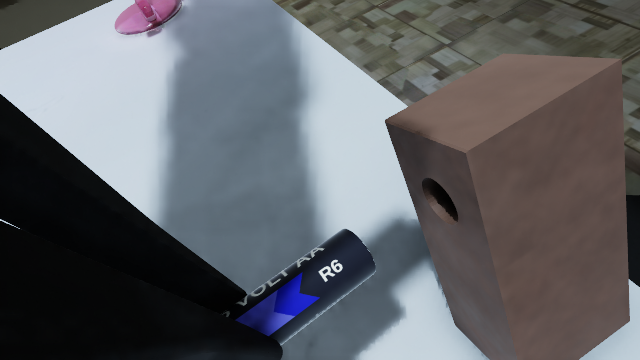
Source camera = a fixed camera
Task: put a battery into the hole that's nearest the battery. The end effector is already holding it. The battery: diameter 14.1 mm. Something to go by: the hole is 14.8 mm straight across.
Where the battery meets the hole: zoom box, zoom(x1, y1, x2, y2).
zoom(130, 0, 490, 360)
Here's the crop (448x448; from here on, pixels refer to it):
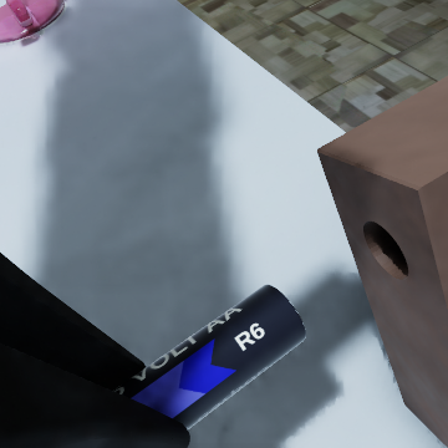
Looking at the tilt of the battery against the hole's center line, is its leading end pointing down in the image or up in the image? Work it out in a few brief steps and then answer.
Leading end at (285, 310)
30 mm back along its center line: (165, 399)
If it were straight, that would be at (160, 388)
The difference has a component of 11.6 px down in the image
At about 5.22 px/mm, that's 11.6 / 5.22 = 2.2 mm
Its tail end leans asin(2.2 / 30) = 4° that way, so its leading end points up in the image
Final answer: Up
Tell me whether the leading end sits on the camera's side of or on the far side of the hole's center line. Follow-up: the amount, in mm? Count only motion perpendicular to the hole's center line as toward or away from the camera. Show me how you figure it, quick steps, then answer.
Leading end at (285, 310), hole at (384, 250)
Gap along the axis ≈ 25.7 mm
Pushed straight in, it lands at (384, 250)
Its miss has a component of 0.5 px away from the camera
Scale that way ≈ 1.77 px/mm
Offset = 0.5 / 1.77 = 0.3 mm
Final answer: Far side, 0.3 mm
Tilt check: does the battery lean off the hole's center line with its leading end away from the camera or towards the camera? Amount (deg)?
Away, 9 degrees
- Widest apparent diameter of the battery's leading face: 68 px
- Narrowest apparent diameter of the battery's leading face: 20 px
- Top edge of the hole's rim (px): (365, 222)
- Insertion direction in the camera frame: [0.86, -0.49, 0.16]
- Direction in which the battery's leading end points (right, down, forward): [0.80, -0.51, 0.32]
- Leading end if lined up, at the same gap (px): (286, 311)
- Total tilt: 10 degrees
